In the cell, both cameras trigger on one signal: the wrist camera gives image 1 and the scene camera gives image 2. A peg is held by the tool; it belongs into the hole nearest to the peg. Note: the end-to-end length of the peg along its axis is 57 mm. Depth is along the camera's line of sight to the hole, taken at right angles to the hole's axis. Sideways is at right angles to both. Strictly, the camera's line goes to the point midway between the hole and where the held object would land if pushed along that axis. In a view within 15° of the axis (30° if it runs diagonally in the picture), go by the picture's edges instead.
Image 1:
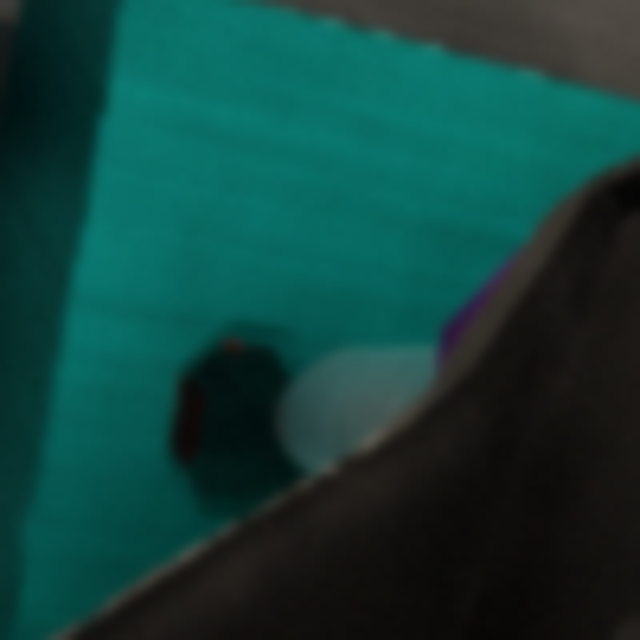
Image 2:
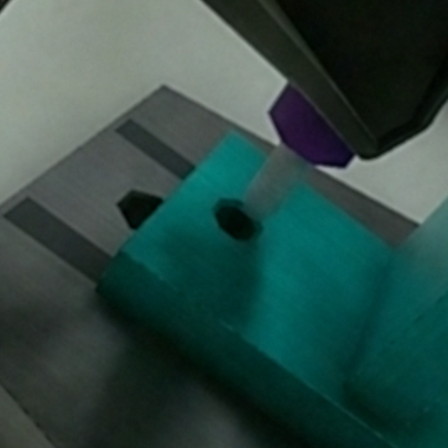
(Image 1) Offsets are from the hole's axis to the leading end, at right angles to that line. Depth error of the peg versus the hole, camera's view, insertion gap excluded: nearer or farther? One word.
farther
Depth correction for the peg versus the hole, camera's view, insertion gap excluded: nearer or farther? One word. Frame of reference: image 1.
nearer
